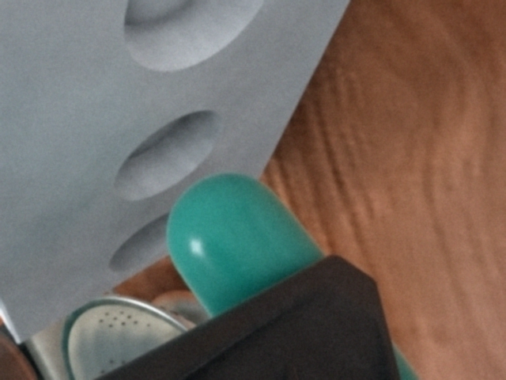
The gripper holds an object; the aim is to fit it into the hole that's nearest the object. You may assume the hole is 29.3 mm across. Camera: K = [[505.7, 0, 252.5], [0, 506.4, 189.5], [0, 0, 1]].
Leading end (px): (191, 185)
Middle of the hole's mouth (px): (171, 157)
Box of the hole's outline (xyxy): [113, 110, 223, 200]
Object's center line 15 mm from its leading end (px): (237, 245)
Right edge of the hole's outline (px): (222, 118)
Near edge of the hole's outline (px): (152, 133)
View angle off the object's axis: 85°
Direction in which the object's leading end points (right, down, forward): [-0.62, -0.79, 0.01]
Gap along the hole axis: 1.21 cm
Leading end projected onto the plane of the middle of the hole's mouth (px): (157, 142)
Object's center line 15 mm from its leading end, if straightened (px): (236, 243)
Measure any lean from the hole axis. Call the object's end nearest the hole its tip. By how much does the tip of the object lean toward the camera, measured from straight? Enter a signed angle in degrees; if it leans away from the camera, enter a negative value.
15°
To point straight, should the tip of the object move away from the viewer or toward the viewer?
away
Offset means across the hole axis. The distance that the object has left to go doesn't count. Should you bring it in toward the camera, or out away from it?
Out away from it
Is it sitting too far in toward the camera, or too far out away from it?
Too far in toward the camera
